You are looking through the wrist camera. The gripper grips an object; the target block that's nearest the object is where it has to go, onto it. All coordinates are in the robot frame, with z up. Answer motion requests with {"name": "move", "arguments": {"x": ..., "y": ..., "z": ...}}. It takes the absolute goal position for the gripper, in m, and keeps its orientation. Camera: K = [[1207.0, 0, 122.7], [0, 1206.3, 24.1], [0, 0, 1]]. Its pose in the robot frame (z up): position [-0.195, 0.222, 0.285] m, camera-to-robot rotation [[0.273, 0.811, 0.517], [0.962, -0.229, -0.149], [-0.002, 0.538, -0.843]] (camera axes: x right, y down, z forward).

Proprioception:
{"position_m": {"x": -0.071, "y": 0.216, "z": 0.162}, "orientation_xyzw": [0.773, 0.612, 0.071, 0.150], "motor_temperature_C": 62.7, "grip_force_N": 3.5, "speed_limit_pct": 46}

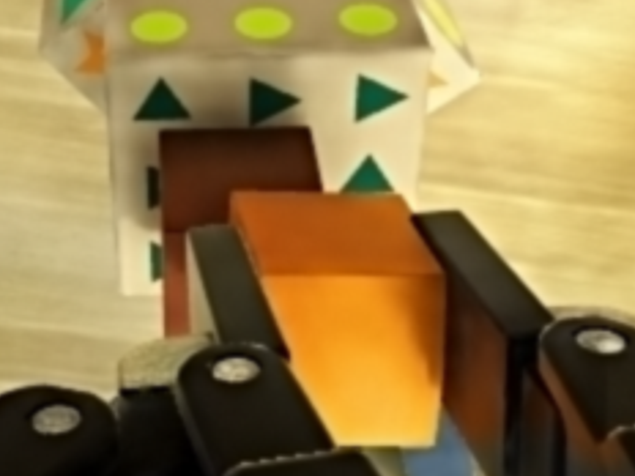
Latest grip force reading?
3.5 N
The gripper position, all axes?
{"x": -0.071, "y": 0.216, "z": 0.162}
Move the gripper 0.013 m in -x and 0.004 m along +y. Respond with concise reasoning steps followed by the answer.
Now at {"x": -0.071, "y": 0.216, "z": 0.162}
Move by {"x": -0.013, "y": 0.004, "z": 0.000}
x: -0.071 - 0.013 = -0.084
y: 0.216 + 0.004 = 0.220
z: 0.162 + 0.000 = 0.162
Answer: {"name": "move", "arguments": {"x": -0.084, "y": 0.220, "z": 0.162}}
